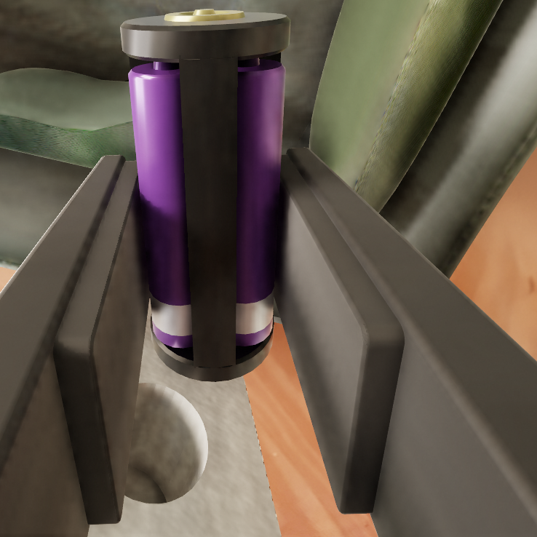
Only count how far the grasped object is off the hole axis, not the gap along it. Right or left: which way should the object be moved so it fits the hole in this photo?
left
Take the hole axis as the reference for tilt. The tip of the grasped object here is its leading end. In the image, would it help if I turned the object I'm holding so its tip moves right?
No
